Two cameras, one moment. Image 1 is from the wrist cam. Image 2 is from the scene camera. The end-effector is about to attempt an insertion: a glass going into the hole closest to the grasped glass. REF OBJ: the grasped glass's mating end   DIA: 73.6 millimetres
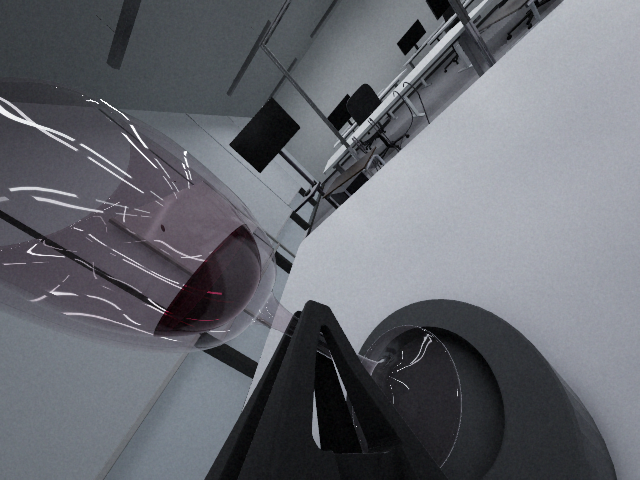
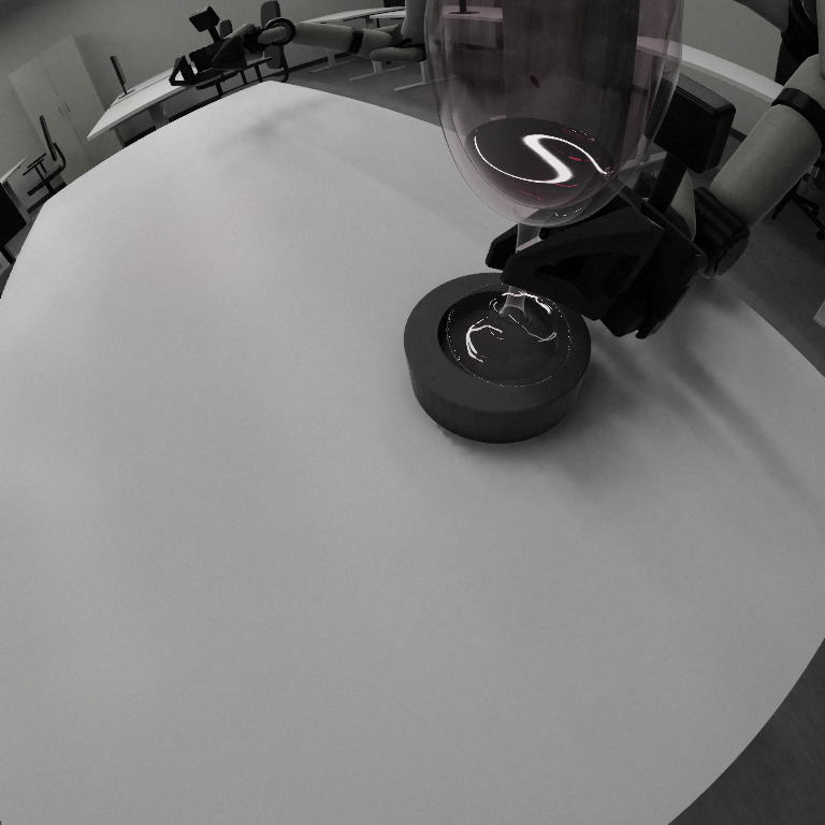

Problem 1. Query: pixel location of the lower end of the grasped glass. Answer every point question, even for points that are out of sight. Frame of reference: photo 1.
[398, 388]
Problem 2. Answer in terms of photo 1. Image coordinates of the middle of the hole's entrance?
[421, 389]
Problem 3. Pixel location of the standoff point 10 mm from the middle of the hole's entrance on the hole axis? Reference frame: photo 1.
[410, 381]
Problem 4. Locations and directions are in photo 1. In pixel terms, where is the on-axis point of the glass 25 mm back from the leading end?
[365, 369]
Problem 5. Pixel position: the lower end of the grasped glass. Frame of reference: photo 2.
[509, 333]
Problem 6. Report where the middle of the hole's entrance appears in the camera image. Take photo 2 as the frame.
[498, 331]
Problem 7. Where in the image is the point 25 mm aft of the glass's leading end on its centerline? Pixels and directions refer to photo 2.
[514, 306]
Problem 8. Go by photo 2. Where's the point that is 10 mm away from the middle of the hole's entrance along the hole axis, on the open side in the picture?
[498, 320]
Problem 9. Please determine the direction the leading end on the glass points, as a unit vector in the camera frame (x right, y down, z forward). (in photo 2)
[0.07, 0.42, 0.90]
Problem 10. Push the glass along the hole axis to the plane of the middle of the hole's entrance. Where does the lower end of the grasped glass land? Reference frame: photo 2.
[508, 341]
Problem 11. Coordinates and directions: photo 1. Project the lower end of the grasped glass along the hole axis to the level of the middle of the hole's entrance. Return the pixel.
[406, 394]
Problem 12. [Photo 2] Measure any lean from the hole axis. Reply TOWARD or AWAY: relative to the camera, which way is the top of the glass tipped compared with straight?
TOWARD
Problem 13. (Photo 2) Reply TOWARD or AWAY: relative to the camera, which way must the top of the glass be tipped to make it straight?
AWAY
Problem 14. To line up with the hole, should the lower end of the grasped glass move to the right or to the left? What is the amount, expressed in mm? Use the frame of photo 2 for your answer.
left, 6.7 mm
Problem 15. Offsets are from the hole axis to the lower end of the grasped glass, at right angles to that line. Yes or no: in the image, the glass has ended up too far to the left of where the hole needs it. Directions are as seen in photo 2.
No
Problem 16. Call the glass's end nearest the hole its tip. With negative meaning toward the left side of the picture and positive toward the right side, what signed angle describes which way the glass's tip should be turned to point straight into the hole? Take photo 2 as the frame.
+3.6°
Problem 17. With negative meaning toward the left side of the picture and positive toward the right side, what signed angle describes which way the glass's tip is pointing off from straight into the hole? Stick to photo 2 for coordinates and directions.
-3.6°
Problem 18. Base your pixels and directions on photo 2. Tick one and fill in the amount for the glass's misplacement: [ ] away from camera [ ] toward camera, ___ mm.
Toward camera, 7.4 mm
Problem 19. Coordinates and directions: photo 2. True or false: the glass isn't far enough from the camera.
True
